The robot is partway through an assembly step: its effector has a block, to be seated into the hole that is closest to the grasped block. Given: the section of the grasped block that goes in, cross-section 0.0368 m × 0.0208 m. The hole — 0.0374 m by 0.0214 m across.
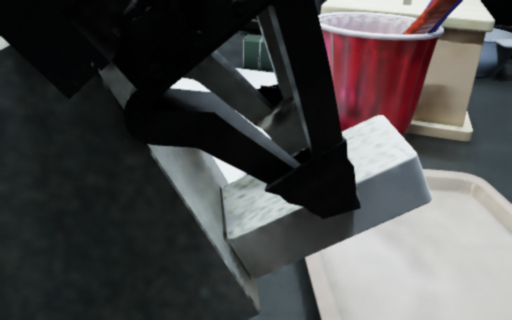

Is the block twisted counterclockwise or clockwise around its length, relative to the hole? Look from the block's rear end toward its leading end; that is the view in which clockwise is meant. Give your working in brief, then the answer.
Across its leading end, its midline runs from (223, 211) to (247, 249)
Matched to the hole, that would run from (223, 211) to (247, 250)
So it's rolled about 2° counterclockwise
=> Counterclockwise
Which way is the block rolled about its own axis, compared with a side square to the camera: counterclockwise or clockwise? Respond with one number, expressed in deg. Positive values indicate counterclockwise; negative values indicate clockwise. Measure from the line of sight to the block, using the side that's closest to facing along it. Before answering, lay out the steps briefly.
Across its leading end, its midline runs from (223, 211) to (247, 249)
Square to the camera, that would run from (224, 206) to (247, 256)
So it's rolled about 35° counterclockwise
=> 35
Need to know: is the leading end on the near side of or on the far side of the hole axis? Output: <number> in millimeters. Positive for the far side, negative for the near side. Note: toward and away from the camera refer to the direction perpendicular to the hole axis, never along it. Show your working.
Leading end at (235, 231), hole at (234, 230)
Gap along the axis ≈ 0.4 mm
Pushed straight in, it lands at (235, 231)
Its miss has a component of 0.1 px to the near side
Scale that way ≈ 0.56 px/mm
Offset = 0.1 / 0.56 = 0.2 mm
=> -0.2
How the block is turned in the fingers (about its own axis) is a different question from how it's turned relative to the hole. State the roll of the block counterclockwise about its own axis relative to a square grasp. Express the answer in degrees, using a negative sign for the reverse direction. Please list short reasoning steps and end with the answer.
Across its leading end, its midline runs from (223, 211) to (247, 249)
Square in the fingers, that would run from (223, 211) to (247, 250)
So it's rolled about 2° counterclockwise
=> 2
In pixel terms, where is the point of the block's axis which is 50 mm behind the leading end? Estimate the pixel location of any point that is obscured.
(355, 176)
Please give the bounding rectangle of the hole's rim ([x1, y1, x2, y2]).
[219, 185, 251, 280]
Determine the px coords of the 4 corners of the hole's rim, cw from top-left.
(219, 185), (243, 223), (251, 280), (223, 239)
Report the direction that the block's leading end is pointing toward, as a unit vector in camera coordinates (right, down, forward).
[-0.90, 0.43, 0.11]
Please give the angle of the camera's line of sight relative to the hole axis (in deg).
77°
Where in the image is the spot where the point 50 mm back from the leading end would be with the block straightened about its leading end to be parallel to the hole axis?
(354, 175)
